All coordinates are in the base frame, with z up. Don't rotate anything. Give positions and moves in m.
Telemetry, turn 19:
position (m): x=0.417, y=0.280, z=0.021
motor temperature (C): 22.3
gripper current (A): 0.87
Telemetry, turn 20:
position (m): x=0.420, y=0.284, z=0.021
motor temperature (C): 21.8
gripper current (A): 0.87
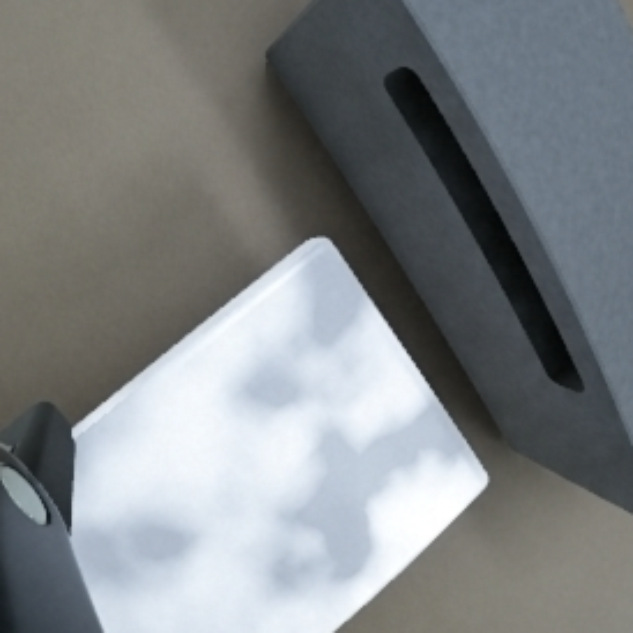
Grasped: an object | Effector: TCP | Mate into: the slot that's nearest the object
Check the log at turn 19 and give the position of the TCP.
x=0.417, y=0.280, z=0.021
